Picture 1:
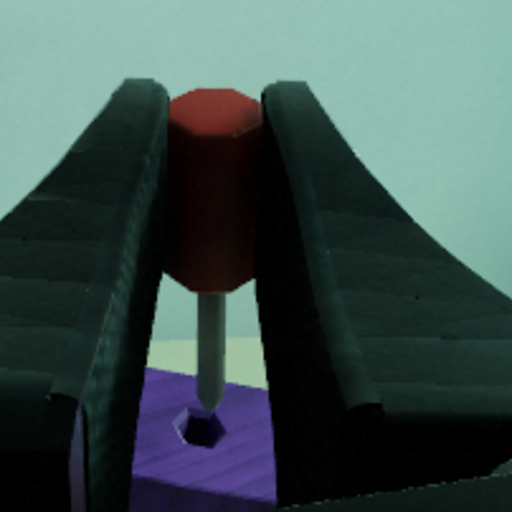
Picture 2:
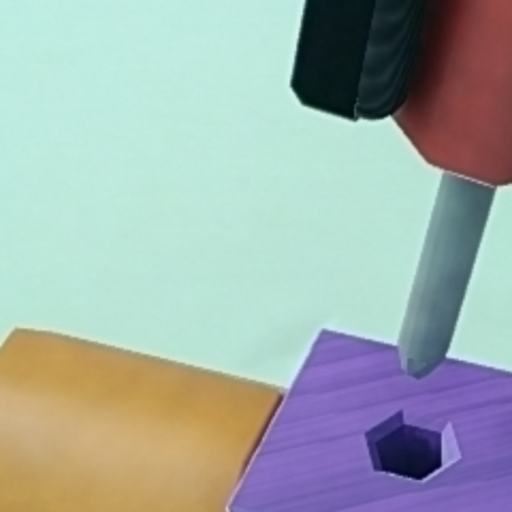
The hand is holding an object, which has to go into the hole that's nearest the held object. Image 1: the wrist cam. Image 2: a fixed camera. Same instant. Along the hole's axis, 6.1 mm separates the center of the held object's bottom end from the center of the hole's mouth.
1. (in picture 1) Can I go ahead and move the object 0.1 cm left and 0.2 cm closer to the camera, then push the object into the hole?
Not yet. That move goes the wrong way. Tilt the object's tail end 10 degrees right and 6 degrees farther from the camera, pivoting on its lower end. Move the object 0.1 cm left and 0.2 cm farther from the camera. Then push it straight in.
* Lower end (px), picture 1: [210, 406]
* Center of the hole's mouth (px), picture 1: [199, 427]
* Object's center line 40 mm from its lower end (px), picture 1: [213, 162]
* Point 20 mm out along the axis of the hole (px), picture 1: [227, 312]
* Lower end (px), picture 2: [416, 371]
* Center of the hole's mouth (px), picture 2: [412, 445]
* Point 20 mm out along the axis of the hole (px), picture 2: [411, 261]
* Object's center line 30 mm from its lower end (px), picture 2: [502, 67]
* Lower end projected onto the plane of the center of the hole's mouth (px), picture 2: [416, 423]
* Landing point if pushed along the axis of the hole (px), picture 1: [201, 440]
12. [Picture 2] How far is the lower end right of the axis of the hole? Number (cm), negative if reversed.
0.0
